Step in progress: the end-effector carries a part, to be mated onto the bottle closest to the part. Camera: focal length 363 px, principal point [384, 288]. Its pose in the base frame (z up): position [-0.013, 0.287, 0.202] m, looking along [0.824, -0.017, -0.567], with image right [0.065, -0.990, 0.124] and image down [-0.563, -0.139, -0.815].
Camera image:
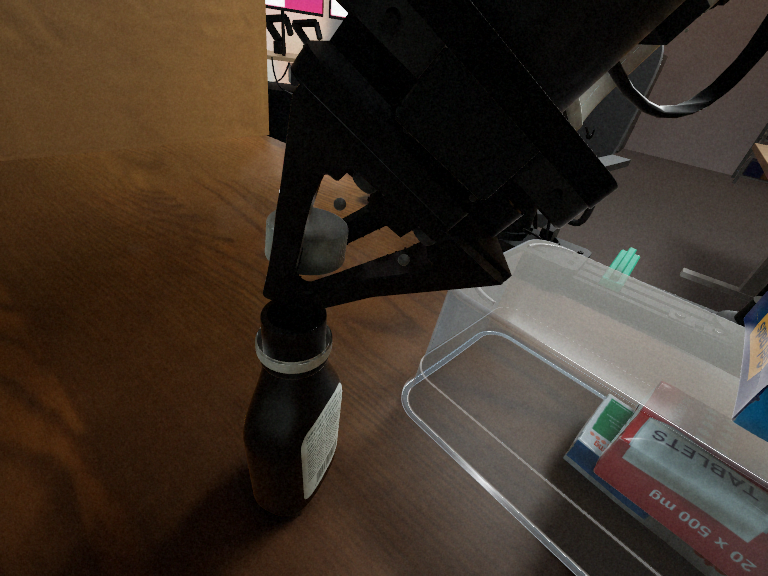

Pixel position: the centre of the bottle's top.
[294, 312]
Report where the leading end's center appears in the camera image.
[305, 253]
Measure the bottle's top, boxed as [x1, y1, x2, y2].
[260, 293, 326, 334]
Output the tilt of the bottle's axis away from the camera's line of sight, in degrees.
51 degrees
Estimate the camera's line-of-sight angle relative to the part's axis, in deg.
60 degrees
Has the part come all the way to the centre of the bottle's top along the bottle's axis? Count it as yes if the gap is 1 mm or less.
No
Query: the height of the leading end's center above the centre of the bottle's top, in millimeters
16.8 mm
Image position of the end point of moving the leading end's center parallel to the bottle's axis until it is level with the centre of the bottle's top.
[305, 288]
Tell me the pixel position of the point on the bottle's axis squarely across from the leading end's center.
[293, 275]
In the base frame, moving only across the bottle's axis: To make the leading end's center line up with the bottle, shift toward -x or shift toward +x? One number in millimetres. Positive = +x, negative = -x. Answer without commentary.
-16.2
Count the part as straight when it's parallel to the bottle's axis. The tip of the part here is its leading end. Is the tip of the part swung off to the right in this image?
No.
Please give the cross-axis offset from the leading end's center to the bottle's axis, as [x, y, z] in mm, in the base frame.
[-16.2, 0.5, 0.0]
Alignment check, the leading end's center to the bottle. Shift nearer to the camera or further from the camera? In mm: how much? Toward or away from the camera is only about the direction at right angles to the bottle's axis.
Nearer, 15.5 mm
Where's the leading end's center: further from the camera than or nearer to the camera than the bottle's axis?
Further
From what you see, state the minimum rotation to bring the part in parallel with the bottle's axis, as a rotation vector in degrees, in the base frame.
[-4, -1, 0]
